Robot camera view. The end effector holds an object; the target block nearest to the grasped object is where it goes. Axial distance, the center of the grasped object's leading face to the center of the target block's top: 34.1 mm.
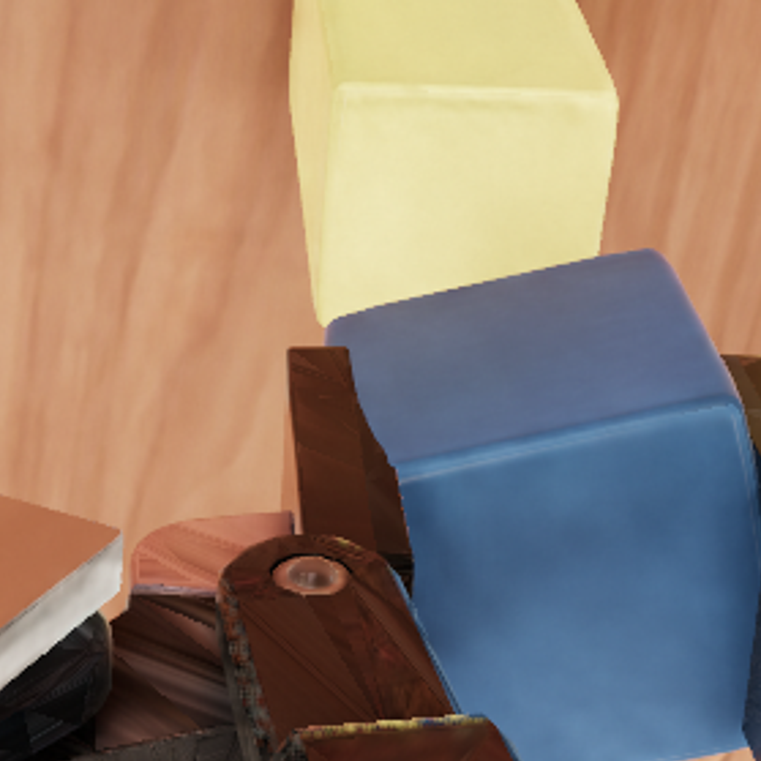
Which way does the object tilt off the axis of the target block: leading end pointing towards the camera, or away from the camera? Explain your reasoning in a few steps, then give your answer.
Leading end at x=518, y=428
30 mm back along its center line: x=570, y=614
If it were straight, that would be at x=577, y=656
The difference has a component of 40.7 px towards the camera
At about 10.3 px/mm, that's 40.7 / 10.3 = 4.0 mm
Its tail end leans asin(4.0 / 30) = 8° that way, so its leading end points away from the camera
Final answer: away
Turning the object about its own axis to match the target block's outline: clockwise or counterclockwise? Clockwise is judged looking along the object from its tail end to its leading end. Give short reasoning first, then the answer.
Across its leading end, its midline runs from x=350, y=462 to x=688, y=393
Matched to the target block, that would run from x=347, y=421 to x=688, y=435
So it's rolled about 16° counterclockwise
Final answer: clockwise
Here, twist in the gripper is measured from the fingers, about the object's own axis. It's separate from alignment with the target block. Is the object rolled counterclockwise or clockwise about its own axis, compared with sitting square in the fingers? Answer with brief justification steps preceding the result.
Across its leading end, its midline runs from x=350, y=462 to x=688, y=393
Square in the fingers, that would run from x=347, y=423 to x=688, y=434
So it's rolled about 15° counterclockwise
Final answer: counterclockwise
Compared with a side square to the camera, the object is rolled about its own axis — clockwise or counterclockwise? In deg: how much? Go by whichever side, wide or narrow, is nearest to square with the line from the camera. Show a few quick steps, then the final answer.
Across its leading end, its midline runs from x=350, y=462 to x=688, y=393
Square to the camera, that would run from x=353, y=472 to x=686, y=384
So it's rolled about 4° clockwise
Final answer: 4° clockwise
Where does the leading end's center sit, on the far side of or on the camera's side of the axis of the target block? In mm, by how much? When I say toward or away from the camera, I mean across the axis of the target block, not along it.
2.4 mm to the far side
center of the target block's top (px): x=464, y=220
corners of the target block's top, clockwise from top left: x=332, y=85, x=626, y=94, x=587, y=344, x=313, y=338
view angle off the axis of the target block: 30°
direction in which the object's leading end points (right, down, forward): [0.01, -0.38, 0.93]
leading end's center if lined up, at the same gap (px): x=513, y=406
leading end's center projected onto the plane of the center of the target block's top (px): x=468, y=239
